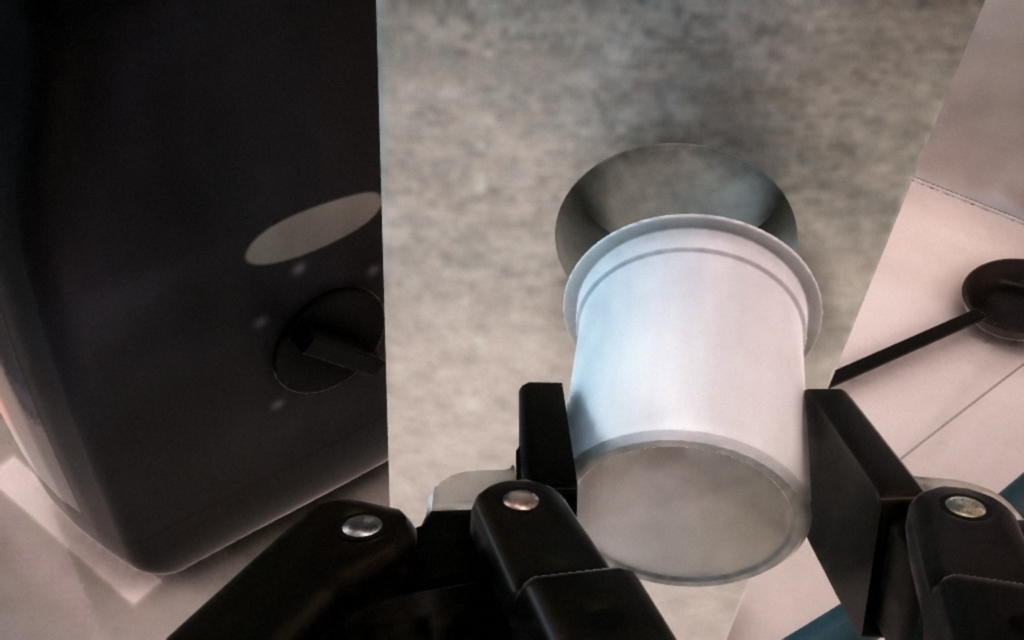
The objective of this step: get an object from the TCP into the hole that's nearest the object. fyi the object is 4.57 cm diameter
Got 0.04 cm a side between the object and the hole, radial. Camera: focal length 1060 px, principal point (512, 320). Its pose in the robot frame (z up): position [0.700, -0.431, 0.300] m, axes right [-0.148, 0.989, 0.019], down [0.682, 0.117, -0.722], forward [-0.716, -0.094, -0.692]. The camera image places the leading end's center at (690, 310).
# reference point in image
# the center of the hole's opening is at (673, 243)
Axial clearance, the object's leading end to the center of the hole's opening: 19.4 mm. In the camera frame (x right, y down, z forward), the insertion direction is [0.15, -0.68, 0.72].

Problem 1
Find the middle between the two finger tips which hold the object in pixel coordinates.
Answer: (676, 435)
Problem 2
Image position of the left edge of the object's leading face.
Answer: (564, 304)
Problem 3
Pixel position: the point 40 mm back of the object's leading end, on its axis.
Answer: (681, 487)
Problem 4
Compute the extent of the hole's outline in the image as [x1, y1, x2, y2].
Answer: [554, 143, 797, 329]
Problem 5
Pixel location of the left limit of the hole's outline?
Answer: (554, 239)
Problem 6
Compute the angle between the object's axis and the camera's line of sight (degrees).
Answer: 43 degrees
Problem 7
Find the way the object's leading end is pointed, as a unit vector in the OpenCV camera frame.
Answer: [0.15, -0.68, 0.71]
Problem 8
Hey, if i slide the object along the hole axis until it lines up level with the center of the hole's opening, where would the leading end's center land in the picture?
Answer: (693, 243)
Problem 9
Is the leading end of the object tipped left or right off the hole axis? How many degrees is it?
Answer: 0 degrees
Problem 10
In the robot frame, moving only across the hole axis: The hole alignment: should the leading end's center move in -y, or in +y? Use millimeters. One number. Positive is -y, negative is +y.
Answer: 3.6
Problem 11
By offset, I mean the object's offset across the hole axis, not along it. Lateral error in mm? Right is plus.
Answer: 3.7 mm
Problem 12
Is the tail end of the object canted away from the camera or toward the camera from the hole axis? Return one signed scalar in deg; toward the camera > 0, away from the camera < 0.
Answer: 0
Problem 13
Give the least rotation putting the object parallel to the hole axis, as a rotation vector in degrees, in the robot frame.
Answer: [0, 0, 0]
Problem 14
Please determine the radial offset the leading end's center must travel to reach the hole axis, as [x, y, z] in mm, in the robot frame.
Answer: [0.0, -3.6, -0.7]
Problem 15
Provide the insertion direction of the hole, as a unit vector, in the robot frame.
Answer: [-1.00, 0.00, 0.00]
